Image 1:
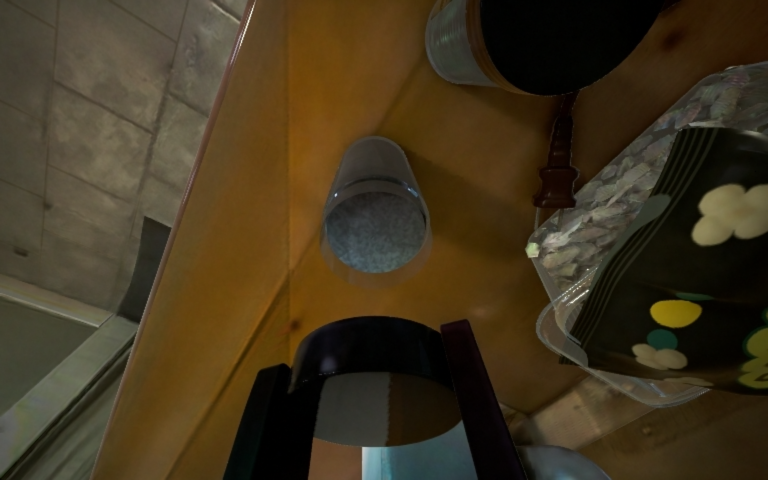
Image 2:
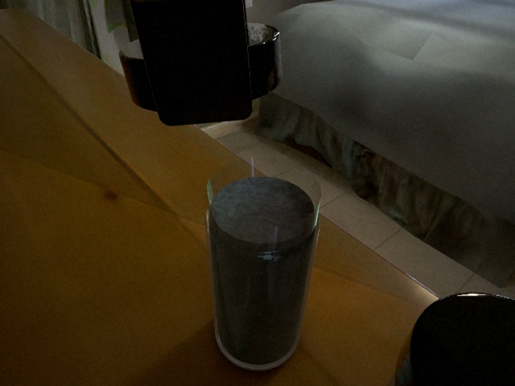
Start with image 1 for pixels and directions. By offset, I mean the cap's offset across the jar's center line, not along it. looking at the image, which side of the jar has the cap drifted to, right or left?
left
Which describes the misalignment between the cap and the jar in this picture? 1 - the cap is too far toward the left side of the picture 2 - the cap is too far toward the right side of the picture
1
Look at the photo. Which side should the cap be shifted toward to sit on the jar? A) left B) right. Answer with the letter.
B
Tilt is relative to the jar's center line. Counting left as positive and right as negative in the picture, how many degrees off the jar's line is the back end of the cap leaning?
2°
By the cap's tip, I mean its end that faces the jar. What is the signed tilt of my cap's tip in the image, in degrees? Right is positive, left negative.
2°
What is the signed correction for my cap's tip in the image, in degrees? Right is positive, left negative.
-2°
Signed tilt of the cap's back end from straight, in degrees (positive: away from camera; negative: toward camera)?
+8°
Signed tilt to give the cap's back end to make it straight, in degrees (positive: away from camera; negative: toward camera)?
-8°
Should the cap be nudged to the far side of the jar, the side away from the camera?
No
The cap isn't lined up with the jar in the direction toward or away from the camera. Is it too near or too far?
Too far
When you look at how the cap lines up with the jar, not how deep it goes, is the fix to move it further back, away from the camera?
No
